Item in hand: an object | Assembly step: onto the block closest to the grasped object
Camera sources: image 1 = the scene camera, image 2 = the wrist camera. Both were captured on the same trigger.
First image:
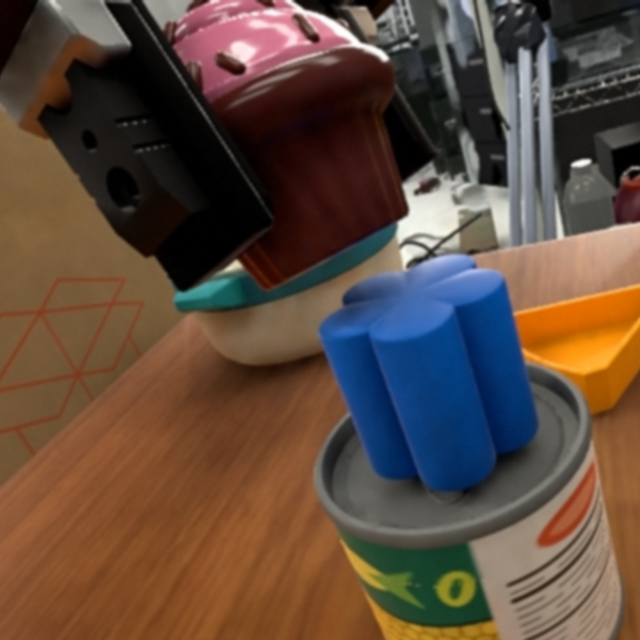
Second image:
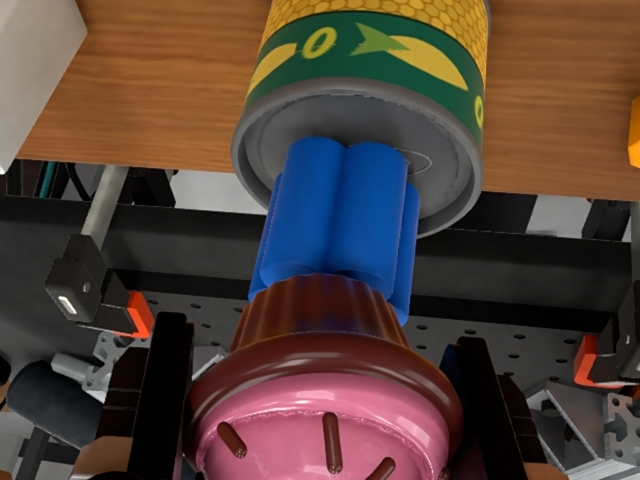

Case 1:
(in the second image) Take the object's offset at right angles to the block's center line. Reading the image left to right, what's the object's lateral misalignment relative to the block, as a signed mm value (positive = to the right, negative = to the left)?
-1.1 mm

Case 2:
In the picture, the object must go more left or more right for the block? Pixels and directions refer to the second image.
More right

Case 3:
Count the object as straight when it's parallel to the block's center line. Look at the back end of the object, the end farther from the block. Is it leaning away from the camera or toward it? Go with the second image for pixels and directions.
Toward it

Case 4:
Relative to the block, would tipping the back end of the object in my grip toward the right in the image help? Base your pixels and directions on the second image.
No

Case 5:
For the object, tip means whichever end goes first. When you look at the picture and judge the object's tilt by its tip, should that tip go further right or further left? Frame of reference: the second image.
The tip should go further right.

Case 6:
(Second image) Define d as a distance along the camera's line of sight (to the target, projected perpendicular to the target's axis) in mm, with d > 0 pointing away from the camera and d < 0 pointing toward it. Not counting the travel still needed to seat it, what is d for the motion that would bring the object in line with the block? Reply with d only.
11.8

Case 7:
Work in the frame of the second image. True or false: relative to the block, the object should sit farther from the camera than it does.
True

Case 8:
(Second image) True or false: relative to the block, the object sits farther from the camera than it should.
False
